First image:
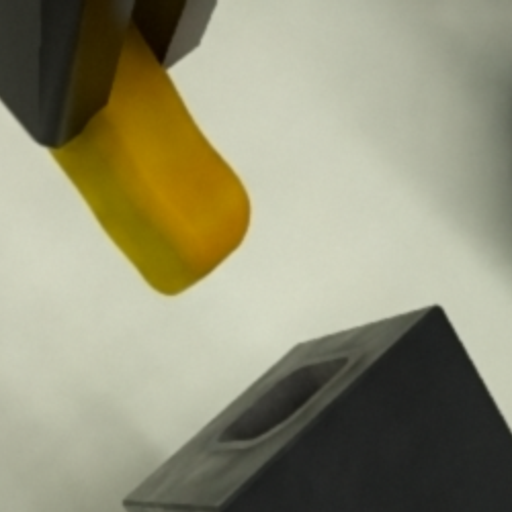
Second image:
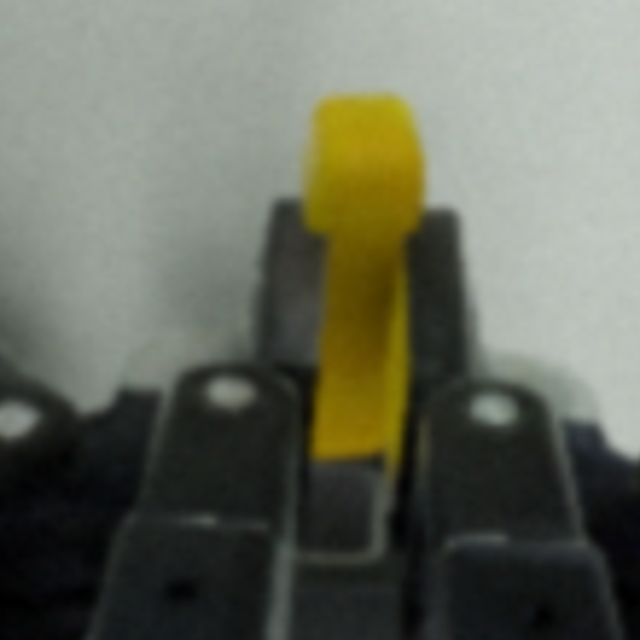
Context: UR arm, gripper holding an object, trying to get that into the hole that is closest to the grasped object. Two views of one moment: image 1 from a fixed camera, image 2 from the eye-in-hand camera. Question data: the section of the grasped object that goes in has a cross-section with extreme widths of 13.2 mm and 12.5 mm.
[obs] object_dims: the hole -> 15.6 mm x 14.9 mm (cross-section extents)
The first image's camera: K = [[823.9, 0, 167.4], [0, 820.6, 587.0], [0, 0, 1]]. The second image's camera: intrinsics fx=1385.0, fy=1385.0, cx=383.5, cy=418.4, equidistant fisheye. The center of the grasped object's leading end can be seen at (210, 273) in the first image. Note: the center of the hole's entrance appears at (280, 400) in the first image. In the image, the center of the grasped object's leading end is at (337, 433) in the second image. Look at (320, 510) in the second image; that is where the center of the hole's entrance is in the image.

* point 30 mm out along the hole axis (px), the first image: (131, 179)
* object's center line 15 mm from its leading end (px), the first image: (135, 151)
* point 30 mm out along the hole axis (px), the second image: (327, 366)
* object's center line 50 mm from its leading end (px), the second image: (364, 145)
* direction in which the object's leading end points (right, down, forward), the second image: [-0.08, 0.62, 0.78]
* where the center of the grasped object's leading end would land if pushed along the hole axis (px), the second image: (332, 509)
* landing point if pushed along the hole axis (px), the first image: (289, 392)
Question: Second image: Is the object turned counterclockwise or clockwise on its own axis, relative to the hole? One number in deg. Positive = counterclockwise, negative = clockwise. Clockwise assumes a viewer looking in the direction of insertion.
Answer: +8
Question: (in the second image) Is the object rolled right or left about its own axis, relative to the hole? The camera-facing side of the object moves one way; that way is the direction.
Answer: right
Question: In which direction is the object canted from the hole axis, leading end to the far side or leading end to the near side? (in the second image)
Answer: far side
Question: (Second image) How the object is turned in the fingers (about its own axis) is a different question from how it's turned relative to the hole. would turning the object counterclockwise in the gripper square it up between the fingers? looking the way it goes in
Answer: no
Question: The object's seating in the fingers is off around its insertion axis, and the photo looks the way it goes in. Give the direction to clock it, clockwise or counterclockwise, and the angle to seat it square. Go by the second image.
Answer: clockwise, 8°
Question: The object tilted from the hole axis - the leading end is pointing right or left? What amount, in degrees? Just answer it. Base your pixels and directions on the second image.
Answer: left, 1°
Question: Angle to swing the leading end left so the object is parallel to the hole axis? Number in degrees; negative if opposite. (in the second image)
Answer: -1
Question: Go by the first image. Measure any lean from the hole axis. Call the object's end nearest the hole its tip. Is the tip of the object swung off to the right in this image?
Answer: No.
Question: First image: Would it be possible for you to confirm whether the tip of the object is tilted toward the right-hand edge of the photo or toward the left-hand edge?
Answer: It is tilted toward the left-hand edge.
